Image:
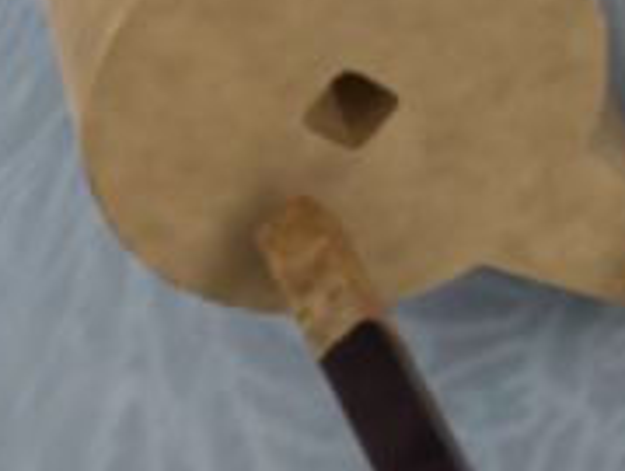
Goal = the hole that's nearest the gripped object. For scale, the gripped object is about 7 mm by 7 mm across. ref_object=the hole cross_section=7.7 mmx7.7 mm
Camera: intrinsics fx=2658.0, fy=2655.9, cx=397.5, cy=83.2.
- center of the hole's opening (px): (351, 110)
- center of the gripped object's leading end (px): (296, 227)
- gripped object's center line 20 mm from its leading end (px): (357, 344)
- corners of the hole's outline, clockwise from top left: (345, 65), (405, 98), (356, 154), (296, 122)
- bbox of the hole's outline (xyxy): [296, 65, 405, 154]
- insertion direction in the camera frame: [-0.24, -0.57, 0.78]
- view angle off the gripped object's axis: 37°
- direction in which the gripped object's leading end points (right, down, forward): [-0.31, -0.49, 0.82]
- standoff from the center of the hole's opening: 6.5 mm
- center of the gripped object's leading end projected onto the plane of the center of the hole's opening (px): (282, 186)
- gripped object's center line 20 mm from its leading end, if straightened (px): (342, 363)

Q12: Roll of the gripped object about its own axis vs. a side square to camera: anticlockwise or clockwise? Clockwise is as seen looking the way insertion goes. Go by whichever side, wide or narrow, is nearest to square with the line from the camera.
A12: anticlockwise

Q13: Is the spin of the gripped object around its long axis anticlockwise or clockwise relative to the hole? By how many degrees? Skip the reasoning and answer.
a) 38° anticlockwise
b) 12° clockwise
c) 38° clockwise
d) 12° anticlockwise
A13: b

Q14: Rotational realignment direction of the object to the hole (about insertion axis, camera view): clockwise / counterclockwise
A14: counterclockwise

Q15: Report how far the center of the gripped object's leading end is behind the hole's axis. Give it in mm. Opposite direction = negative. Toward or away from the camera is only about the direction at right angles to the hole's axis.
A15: +6.0

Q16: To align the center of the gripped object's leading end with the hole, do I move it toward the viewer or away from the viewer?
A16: toward

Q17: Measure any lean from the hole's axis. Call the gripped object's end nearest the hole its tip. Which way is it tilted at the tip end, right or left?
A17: left

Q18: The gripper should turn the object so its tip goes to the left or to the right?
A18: So the tip goes to the right.

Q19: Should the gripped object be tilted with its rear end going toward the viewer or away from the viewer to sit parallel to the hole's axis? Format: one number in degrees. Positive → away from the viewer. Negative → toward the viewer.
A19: +4

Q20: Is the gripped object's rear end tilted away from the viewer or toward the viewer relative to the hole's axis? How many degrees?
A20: 4° toward
